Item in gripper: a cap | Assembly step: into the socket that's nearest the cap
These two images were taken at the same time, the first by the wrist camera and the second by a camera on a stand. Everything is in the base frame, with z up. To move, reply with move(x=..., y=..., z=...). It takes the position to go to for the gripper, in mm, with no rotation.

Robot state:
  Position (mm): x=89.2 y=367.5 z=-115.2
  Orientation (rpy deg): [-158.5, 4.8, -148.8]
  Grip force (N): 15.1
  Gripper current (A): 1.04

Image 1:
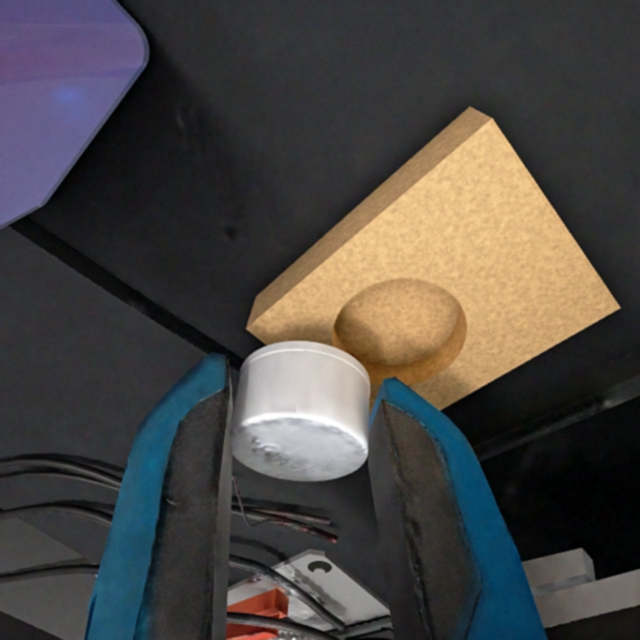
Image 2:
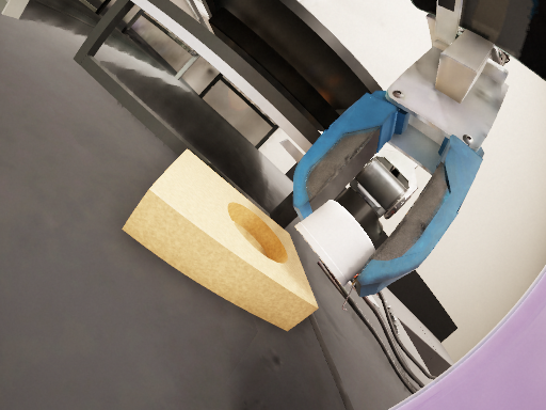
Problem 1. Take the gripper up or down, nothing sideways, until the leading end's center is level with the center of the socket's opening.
move(x=89.2, y=367.5, z=-129.3)
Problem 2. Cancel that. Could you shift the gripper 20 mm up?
move(x=89.2, y=367.5, z=-95.2)
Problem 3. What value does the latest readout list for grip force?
15.1 N
